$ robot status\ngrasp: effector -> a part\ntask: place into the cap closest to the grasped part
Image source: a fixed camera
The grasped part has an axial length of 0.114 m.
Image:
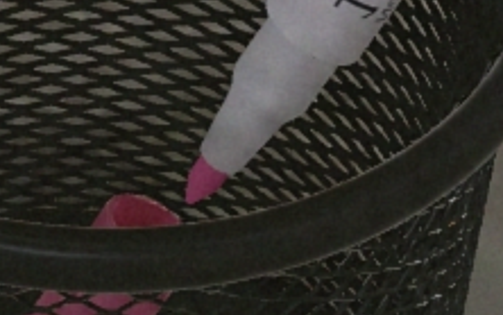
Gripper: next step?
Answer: It's lined up and straight, so push it straight in.
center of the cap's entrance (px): x=151, y=230
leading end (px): x=188, y=201
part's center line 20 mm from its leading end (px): x=290, y=59
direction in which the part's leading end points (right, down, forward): [-0.50, 0.72, 0.48]
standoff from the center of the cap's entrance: 5 mm
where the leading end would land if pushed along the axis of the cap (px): x=165, y=235
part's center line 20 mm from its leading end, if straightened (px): x=289, y=59
